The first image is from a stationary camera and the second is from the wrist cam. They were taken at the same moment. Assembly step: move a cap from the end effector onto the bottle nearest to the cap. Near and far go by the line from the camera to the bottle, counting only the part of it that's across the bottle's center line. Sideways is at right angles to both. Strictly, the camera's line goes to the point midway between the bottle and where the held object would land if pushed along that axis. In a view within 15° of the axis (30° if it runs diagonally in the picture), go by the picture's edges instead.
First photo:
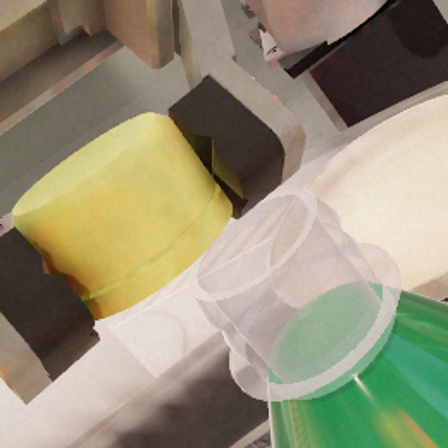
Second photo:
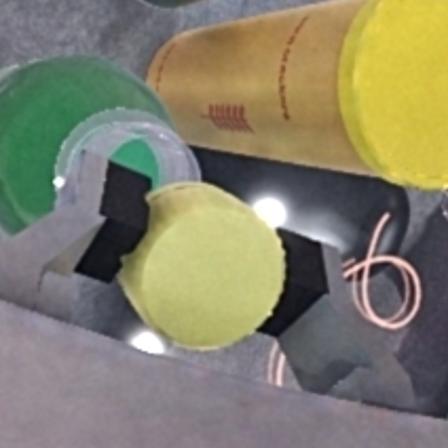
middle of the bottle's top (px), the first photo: [251, 242]
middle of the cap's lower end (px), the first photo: [152, 257]
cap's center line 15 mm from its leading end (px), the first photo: [99, 183]
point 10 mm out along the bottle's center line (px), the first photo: [214, 197]
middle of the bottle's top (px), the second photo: [147, 186]
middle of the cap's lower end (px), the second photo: [187, 253]
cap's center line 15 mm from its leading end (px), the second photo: [207, 273]
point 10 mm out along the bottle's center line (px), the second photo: [164, 193]
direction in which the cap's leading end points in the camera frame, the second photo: [-0.31, 0.00, 0.95]
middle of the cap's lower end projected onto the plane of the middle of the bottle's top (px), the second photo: [176, 247]
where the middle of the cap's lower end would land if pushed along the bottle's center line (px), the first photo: [175, 283]

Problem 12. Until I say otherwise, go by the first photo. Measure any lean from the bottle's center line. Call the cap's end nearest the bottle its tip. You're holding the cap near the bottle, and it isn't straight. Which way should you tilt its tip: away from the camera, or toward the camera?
away

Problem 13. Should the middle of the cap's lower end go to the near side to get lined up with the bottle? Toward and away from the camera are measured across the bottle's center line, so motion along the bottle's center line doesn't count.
yes

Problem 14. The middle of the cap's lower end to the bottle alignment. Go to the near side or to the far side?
near side

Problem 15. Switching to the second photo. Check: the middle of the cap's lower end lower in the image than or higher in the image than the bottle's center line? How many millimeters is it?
lower, 9 mm

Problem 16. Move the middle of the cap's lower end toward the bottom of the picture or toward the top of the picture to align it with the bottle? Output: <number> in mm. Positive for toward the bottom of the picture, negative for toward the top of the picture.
-9
